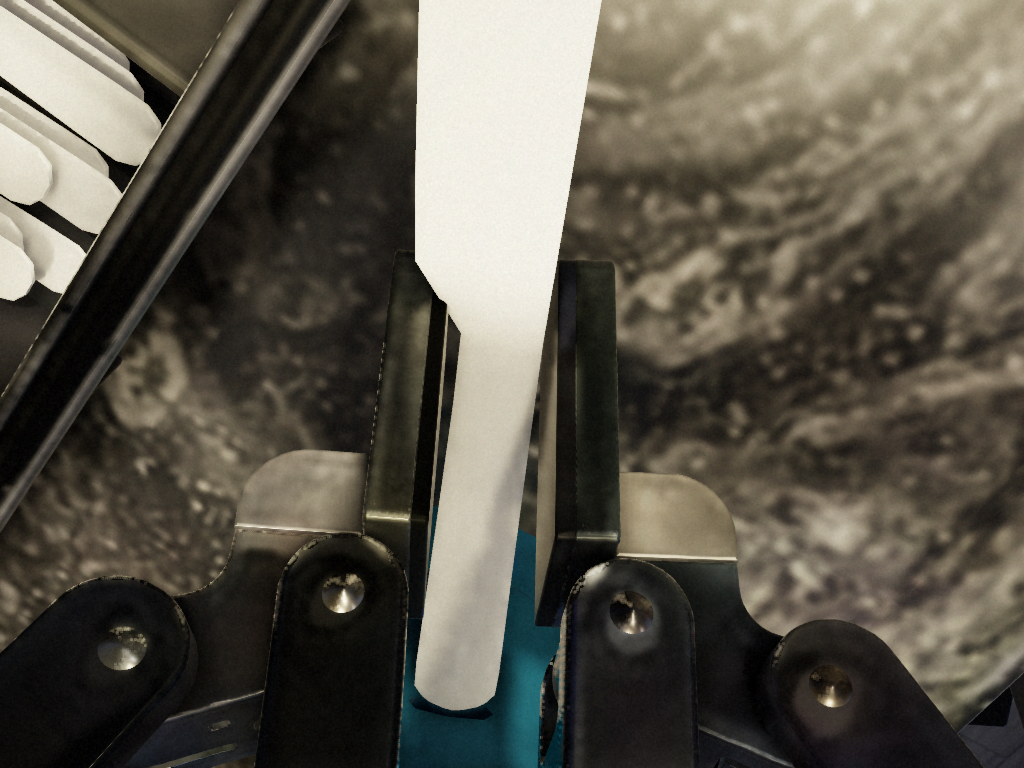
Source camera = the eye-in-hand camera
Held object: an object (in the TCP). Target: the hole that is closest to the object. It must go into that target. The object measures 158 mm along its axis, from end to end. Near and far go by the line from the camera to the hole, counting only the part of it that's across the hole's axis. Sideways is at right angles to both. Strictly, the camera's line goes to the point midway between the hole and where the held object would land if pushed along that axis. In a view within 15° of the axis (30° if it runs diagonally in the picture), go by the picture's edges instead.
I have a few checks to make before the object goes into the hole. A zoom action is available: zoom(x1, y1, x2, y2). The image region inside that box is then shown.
zoom(370, 510, 610, 750)
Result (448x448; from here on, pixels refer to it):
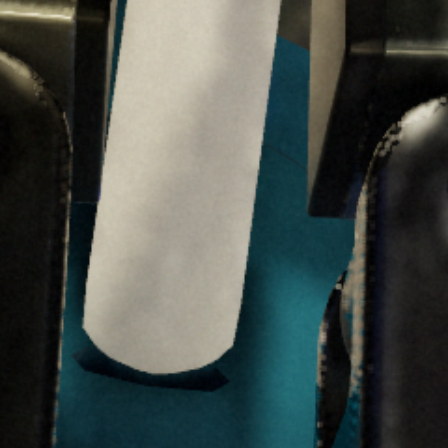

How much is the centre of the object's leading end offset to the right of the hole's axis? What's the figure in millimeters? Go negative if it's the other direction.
0

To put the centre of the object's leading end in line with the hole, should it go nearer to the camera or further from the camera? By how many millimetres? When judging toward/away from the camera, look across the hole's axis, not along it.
0 mm

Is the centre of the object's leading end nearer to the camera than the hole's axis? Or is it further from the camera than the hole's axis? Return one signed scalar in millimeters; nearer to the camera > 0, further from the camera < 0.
0

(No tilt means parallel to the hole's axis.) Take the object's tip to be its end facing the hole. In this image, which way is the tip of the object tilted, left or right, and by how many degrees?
Right, 12.5 degrees

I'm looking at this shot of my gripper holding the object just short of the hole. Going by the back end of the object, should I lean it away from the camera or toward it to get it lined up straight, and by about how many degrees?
Toward the camera, 10.4°

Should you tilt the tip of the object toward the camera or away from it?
away
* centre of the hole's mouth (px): (150, 371)
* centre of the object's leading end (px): (155, 366)
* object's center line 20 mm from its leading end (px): (167, 232)
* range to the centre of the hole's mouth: 19.1 cm
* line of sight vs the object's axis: 30.4°
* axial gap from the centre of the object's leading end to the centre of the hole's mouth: 1 mm
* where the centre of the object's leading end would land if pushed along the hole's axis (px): (153, 369)
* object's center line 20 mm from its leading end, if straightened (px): (195, 295)
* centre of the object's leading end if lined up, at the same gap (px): (152, 367)
